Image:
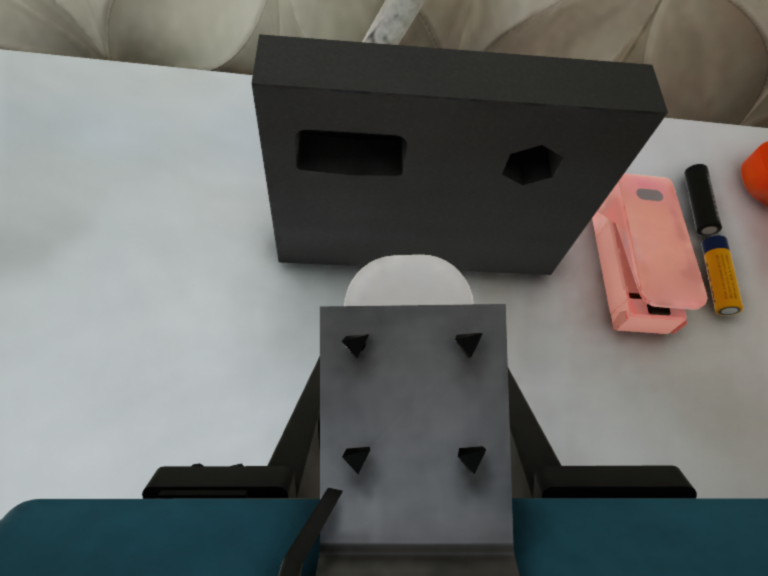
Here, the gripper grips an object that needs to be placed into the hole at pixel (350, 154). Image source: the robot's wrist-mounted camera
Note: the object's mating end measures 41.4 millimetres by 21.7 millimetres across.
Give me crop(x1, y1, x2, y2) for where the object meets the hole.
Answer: crop(250, 0, 640, 390)
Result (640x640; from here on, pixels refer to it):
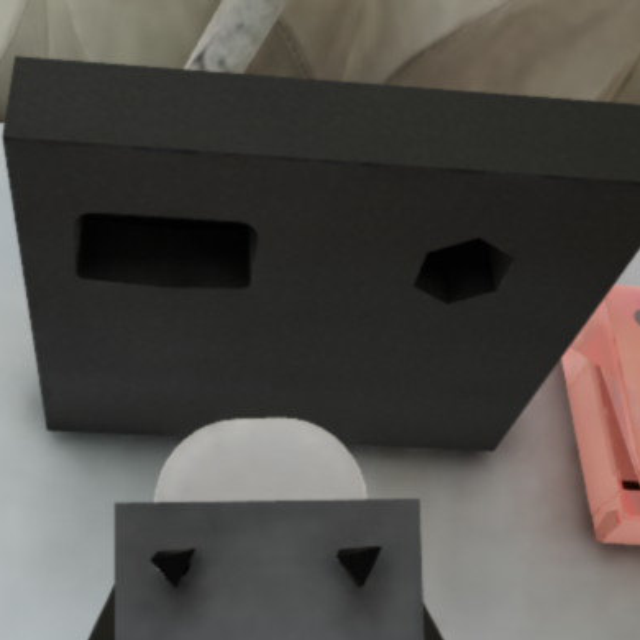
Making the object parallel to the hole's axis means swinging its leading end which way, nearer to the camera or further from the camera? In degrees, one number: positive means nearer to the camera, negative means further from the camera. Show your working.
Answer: If it were straight, the object would be seen about 59° from end-on
It's seen about 75° from end-on
Its rear end leans 75 - 59 = 16° further from the camera, so its leading end points nearer to the camera
Answer: -16
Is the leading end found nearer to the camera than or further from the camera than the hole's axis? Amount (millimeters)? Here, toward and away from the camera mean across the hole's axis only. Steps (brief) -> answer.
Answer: Leading end at (258, 427), hole at (165, 254)
Gap along the axis ≈ 60.8 mm
Pushed straight in, it lands at (254, 206)
Its miss has a component of 48.8 px nearer to the camera
Scale that way ≈ 2.88 px/mm
Offset = 48.8 / 2.88 = 16.9 mm
Answer: 16.9 mm nearer
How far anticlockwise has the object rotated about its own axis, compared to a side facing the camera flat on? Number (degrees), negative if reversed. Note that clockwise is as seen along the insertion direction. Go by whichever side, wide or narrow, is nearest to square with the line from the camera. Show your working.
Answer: Across its leading end, its midline runs from (206, 429) to (311, 425)
Square to the camera, that would run from (206, 428) to (311, 425)
So it's rolled about 2° anticlockwise
Answer: +2
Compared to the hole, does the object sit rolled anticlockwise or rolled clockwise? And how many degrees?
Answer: 10 degrees anticlockwise
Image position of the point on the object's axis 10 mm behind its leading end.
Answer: (260, 474)
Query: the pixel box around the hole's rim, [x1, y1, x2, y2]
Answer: [73, 212, 258, 288]
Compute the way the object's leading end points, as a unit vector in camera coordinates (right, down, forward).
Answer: [-0.01, -0.98, 0.22]
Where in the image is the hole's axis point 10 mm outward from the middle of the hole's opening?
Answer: (164, 285)
